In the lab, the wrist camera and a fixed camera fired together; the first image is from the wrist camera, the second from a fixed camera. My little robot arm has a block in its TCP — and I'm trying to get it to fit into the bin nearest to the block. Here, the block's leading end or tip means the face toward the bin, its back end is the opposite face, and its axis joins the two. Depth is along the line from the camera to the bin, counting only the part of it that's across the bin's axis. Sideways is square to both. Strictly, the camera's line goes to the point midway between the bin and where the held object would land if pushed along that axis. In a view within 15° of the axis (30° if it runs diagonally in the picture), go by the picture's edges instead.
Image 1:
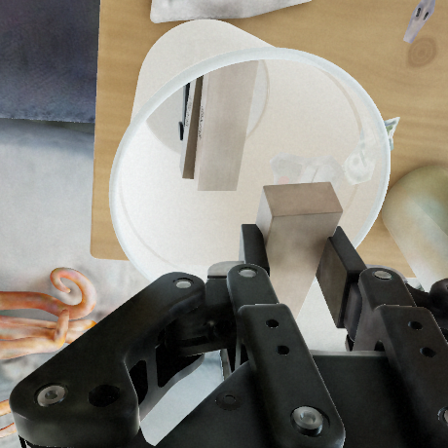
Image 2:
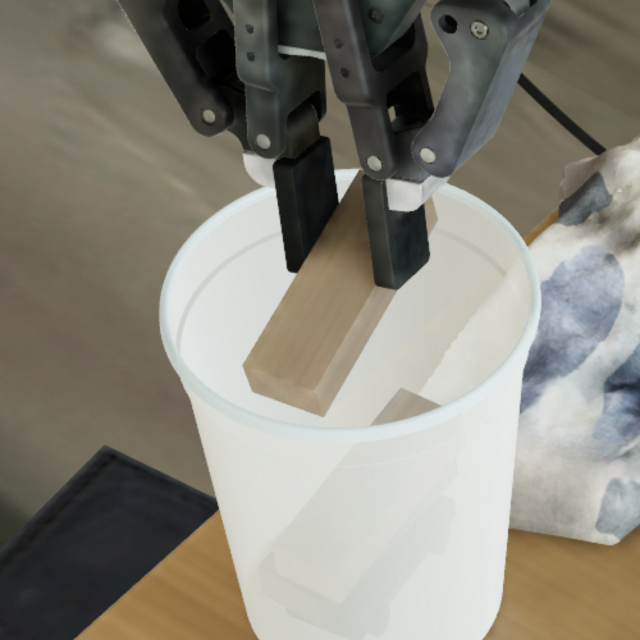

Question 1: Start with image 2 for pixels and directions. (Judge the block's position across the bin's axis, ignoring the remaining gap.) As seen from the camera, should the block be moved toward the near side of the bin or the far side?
far
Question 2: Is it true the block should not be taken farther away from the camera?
No
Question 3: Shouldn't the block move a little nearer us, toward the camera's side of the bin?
No
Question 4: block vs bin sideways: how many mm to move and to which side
1.2 mm, right
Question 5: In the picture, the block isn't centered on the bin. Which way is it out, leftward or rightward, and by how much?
Leftward, 1.2 mm
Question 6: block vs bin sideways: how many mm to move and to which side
1.2 mm, right
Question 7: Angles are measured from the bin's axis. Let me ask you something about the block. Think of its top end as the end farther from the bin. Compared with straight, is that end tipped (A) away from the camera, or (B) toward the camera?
B
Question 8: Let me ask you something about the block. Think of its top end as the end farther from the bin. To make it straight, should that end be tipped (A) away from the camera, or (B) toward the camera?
A
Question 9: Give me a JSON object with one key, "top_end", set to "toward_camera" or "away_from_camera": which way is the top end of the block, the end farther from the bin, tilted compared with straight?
{"top_end": "toward_camera"}
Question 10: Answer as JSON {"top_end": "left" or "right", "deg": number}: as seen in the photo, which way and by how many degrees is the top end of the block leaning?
{"top_end": "left", "deg": 7}
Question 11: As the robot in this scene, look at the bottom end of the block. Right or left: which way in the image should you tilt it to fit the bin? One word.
left
